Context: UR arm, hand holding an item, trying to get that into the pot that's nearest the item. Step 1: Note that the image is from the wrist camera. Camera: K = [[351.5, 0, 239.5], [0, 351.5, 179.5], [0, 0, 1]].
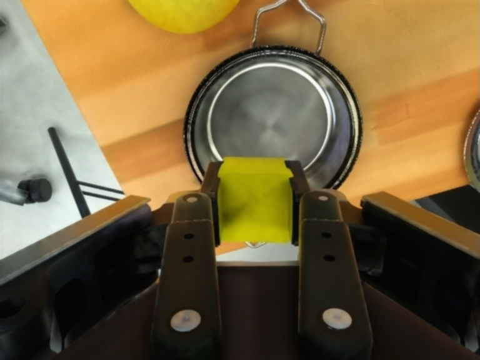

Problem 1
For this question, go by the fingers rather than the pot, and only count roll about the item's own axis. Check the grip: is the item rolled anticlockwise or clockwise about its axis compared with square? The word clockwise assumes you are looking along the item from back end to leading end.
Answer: Clockwise
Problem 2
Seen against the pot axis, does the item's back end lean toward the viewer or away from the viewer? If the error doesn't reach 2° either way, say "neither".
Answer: Toward
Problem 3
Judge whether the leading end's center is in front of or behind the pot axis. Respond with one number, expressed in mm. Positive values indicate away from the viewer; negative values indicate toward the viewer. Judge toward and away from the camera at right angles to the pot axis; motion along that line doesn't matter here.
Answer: 8.6
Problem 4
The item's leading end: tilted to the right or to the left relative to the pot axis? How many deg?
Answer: 0°
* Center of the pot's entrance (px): (272, 140)
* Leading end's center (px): (254, 187)
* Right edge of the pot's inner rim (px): (359, 127)
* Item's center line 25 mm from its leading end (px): (254, 205)
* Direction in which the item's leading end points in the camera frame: [0.03, -0.28, 0.96]
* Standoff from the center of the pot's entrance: 39.0 mm
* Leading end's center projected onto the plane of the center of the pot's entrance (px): (252, 158)
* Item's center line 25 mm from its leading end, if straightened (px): (255, 213)
